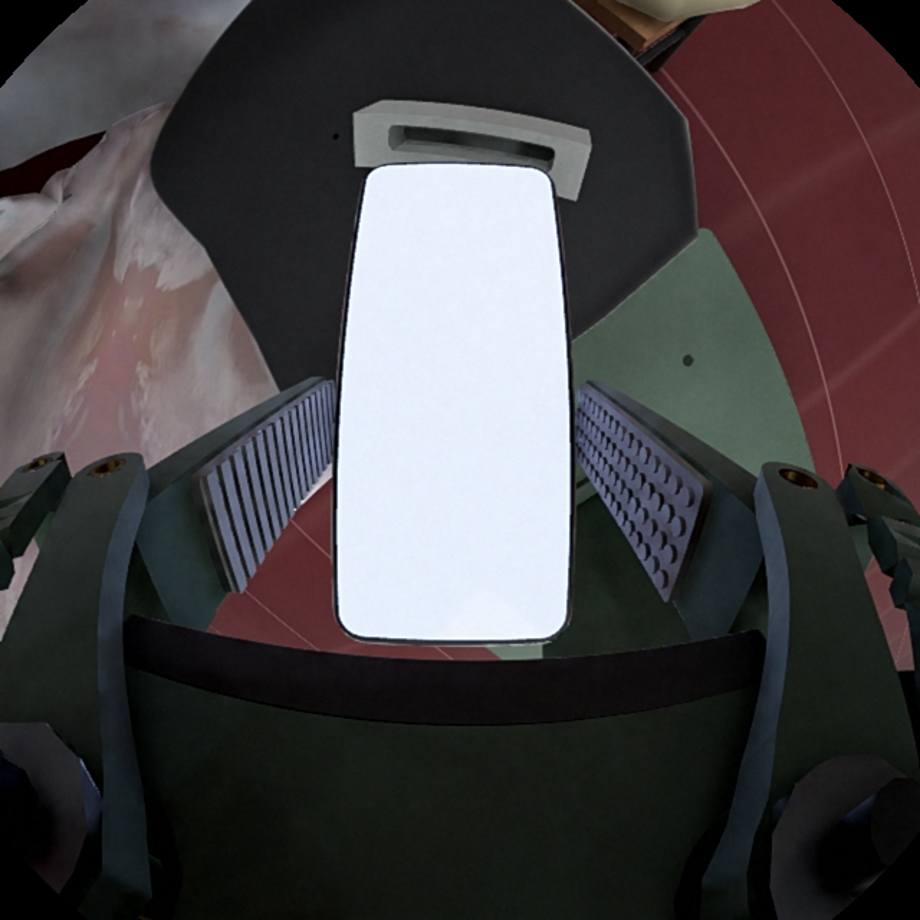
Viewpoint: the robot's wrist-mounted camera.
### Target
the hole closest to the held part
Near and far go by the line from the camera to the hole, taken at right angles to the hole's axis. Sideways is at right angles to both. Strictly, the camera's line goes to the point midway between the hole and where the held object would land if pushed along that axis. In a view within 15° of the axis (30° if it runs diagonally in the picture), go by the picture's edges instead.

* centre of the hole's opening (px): (468, 145)
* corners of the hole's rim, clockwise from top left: (388, 124), (556, 148), (550, 175), (388, 150)
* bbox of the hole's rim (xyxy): [388, 124, 556, 175]
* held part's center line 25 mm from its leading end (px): (457, 215)
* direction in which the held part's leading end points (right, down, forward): [0.01, -1.00, 0.07]
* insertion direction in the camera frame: [0.22, -0.84, 0.50]
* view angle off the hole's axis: 19°
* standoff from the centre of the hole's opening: 33.0 mm
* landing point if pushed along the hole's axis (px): (476, 146)
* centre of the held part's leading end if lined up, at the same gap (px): (450, 166)
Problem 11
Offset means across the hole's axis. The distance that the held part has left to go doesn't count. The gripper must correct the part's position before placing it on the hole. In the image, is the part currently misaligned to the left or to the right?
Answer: To the right
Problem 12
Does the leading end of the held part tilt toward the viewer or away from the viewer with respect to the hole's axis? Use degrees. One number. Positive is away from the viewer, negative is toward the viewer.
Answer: -16
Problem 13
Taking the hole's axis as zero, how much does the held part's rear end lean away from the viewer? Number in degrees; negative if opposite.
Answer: 16
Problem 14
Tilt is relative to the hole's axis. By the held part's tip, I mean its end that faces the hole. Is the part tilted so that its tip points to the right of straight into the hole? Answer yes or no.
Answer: no
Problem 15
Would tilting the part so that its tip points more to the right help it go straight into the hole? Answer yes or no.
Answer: yes
